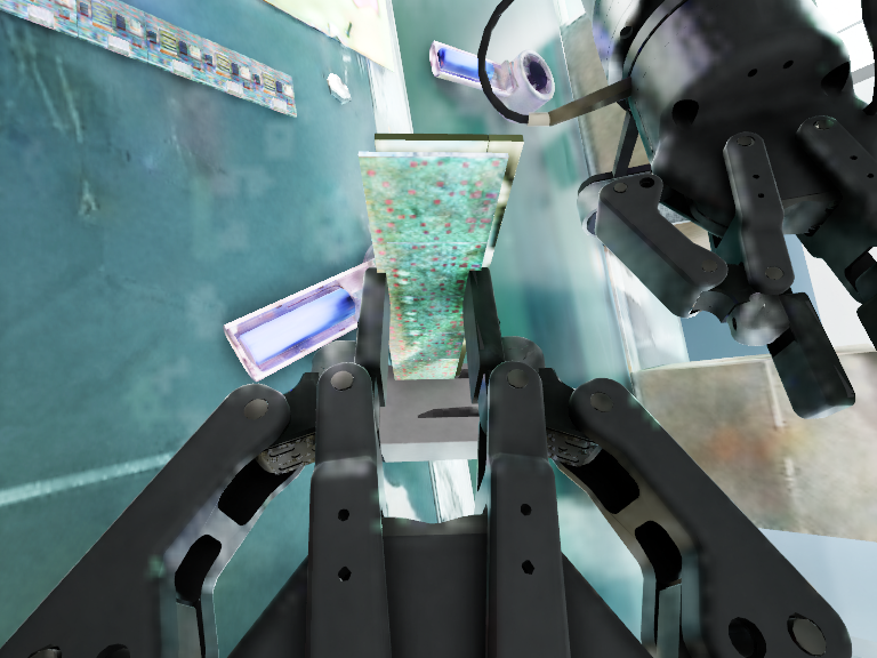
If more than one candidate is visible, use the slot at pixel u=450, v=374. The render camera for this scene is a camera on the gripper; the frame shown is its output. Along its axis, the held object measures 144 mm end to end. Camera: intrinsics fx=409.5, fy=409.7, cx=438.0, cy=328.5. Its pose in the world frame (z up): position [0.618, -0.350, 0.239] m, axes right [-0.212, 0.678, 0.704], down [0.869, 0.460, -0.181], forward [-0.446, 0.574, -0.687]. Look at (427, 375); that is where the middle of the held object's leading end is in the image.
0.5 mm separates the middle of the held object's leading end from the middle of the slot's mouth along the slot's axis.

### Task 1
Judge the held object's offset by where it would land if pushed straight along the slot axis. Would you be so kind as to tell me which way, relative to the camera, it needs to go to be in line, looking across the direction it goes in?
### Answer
Away from the camera
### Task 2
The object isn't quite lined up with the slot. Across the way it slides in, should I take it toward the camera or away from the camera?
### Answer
away
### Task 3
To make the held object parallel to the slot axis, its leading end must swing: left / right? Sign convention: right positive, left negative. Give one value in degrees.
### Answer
0
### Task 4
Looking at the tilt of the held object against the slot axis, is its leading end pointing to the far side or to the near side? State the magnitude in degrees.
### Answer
far side, 1°
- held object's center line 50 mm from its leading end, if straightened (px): (429, 333)
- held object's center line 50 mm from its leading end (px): (429, 335)
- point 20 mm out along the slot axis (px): (453, 359)
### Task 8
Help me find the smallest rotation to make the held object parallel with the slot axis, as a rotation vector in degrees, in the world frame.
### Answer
[0, -1, -1]
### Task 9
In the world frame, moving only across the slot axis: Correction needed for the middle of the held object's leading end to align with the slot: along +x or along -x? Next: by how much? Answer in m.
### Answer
-x, 0.004 m
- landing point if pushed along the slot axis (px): (427, 376)
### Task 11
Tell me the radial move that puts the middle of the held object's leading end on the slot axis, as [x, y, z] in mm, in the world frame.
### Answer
[-3.8, 8.2, 7.8]
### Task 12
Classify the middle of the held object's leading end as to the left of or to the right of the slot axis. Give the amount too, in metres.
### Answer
left, 0.012 m
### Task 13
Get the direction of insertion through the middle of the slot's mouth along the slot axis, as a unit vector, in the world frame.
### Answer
[0.00, 0.69, -0.73]
